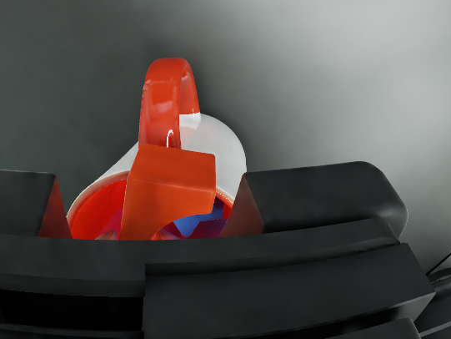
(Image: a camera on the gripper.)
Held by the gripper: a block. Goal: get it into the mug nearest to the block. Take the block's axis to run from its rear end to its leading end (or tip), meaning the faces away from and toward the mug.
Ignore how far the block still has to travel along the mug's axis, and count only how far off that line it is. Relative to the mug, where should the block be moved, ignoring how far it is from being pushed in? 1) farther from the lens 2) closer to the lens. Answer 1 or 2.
1
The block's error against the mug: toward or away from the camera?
Toward
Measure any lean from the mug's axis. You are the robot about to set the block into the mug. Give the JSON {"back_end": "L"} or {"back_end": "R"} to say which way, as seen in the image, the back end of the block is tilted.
{"back_end": "R"}
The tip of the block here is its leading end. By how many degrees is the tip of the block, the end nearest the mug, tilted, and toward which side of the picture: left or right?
5° to the left
